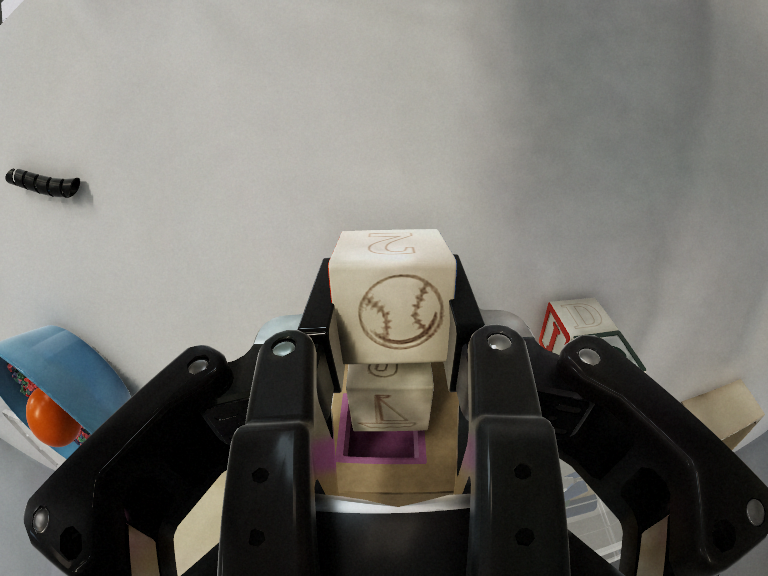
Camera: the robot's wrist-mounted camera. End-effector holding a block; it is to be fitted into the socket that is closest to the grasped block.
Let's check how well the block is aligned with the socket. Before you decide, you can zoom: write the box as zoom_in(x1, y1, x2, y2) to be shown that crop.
zoom_in(280, 240, 600, 560)
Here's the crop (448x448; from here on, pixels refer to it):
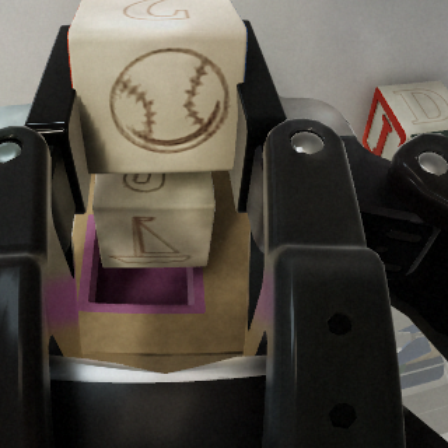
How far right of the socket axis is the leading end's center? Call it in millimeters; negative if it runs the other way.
3.1
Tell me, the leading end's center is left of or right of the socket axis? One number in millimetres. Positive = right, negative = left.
3.1
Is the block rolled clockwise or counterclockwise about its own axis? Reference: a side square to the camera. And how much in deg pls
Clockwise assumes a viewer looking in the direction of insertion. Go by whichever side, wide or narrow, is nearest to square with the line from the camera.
counterclockwise, 1.2°
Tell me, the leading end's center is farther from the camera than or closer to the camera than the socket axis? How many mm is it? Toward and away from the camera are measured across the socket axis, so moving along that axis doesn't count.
closer, 3.4 mm
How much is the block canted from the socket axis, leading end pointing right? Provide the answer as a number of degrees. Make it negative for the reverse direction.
2.2
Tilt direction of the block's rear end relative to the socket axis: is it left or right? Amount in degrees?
left, 2.2°
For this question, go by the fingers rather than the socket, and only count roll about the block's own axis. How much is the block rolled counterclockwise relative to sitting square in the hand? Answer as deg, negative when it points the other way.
1.3
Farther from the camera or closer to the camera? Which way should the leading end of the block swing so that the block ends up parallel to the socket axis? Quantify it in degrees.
farther, 8.9°
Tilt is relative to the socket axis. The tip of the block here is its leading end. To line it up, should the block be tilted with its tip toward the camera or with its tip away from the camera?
Tilt it 8.9° with its tip away from the camera.
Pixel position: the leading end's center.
(157, 134)
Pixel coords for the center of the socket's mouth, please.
(142, 261)
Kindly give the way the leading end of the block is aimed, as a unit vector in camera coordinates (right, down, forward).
[0.02, 0.91, 0.42]
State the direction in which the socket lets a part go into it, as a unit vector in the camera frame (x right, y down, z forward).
[-0.01, 0.83, 0.55]
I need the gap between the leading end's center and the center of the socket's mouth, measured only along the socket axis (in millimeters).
56.7 mm
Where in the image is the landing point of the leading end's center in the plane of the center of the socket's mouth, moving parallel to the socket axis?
(152, 270)
